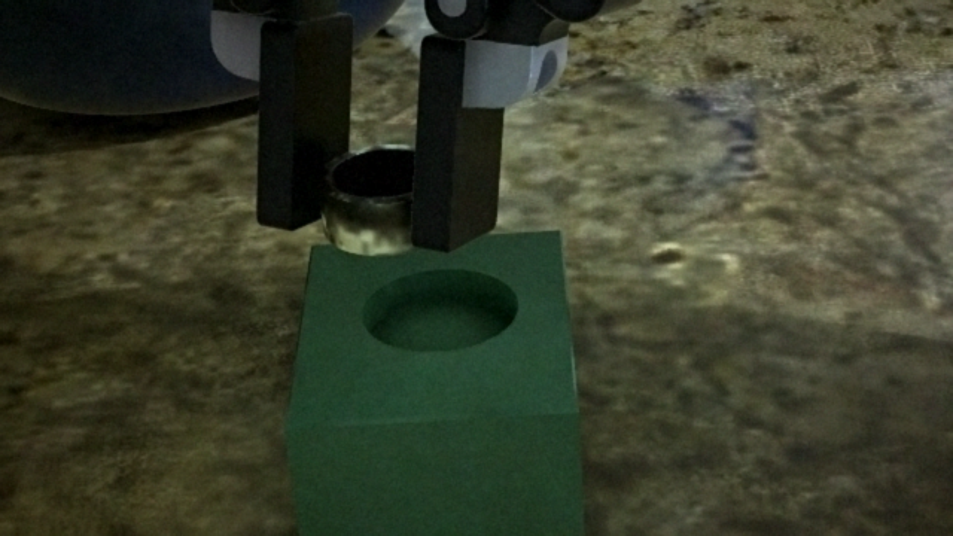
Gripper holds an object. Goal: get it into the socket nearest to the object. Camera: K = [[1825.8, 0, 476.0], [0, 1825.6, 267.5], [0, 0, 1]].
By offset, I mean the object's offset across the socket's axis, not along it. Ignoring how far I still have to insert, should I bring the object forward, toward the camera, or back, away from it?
I should bring it back.
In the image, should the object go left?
No
